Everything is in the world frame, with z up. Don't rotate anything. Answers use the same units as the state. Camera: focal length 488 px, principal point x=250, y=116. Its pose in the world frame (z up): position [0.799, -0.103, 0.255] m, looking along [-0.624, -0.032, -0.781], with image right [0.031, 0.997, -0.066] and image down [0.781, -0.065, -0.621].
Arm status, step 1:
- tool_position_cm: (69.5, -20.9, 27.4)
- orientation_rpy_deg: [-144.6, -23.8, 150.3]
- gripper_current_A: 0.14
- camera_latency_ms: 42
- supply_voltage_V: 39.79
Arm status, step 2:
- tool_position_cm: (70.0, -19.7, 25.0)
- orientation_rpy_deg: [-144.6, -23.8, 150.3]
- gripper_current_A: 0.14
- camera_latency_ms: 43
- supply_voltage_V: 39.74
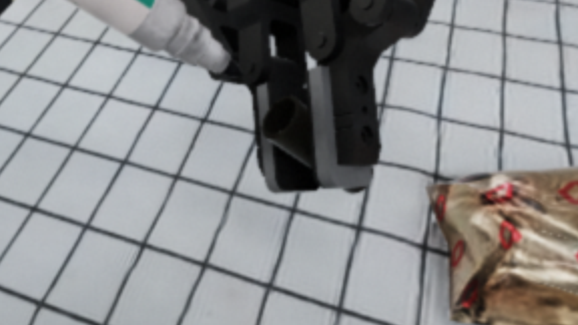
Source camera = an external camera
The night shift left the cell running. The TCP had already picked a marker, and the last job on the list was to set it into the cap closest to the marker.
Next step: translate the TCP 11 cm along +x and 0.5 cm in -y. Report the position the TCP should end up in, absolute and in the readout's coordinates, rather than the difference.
(81.0, -20.2, 25.0)
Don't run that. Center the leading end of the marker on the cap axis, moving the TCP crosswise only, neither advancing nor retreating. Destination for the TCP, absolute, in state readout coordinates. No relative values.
(70.3, -19.8, 25.0)
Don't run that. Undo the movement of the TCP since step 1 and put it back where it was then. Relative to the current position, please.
(-0.5, -1.2, 2.4)
